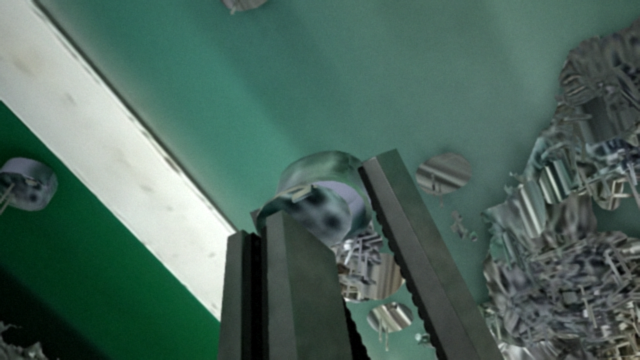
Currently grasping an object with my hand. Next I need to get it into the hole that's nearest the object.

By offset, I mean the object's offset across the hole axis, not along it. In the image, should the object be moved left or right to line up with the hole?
Right
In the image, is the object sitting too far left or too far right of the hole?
Left
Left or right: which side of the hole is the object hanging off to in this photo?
left
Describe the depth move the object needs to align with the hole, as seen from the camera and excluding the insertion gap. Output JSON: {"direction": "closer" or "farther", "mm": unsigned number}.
{"direction": "farther", "mm": 7.7}
